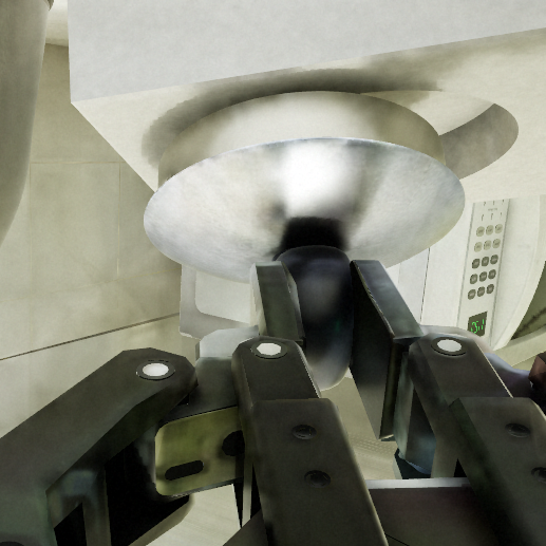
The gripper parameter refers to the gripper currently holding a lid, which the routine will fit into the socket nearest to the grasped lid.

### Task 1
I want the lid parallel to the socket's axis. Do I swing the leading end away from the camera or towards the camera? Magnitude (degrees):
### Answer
towards, 10°
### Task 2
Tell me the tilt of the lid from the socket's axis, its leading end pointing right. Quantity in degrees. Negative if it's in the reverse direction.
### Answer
+1
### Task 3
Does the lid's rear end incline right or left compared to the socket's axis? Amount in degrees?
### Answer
left, 1°
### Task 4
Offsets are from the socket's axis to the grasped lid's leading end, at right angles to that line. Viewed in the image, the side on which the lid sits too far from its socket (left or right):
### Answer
Left
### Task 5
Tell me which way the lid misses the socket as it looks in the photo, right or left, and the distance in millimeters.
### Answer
Left, 14.1 millimeters
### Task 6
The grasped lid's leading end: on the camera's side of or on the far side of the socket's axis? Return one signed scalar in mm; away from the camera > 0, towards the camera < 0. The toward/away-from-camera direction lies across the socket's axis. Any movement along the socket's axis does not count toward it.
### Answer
-15.2
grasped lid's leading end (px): [298, 175]
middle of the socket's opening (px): [354, 159]
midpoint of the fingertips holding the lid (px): [312, 304]
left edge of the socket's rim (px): [203, 177]
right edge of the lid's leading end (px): [443, 159]
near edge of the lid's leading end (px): [285, 93]
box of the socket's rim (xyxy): [201, 90, 517, 206]
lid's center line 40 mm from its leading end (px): [307, 333]
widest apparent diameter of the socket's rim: 319 px
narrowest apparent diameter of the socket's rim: 109 px
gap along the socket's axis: 7.7 mm
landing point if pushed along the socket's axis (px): [295, 144]
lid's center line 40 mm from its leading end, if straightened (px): [310, 339]
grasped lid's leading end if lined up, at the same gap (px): [357, 188]
